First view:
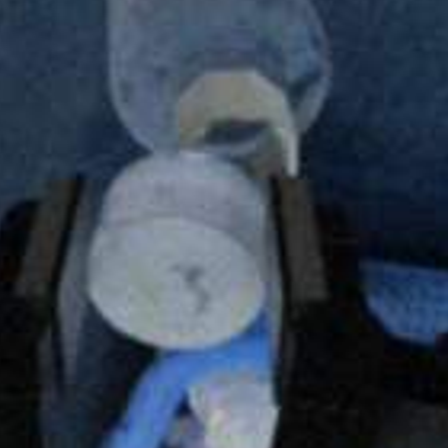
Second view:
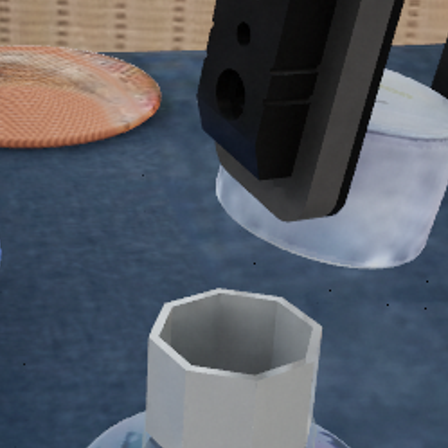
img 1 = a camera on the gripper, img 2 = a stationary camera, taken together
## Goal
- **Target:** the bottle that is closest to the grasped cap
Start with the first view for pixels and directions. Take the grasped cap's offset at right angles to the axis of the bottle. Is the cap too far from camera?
No
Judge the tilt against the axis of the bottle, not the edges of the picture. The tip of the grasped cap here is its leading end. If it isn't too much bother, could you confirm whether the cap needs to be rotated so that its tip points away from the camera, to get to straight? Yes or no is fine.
No
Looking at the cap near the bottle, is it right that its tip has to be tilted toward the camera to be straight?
Yes
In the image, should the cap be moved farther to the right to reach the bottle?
Yes
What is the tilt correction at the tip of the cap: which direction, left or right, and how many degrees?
Left, 9.7°
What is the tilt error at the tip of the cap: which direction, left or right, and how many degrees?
Right, 9.7°
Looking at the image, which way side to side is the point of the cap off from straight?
Right
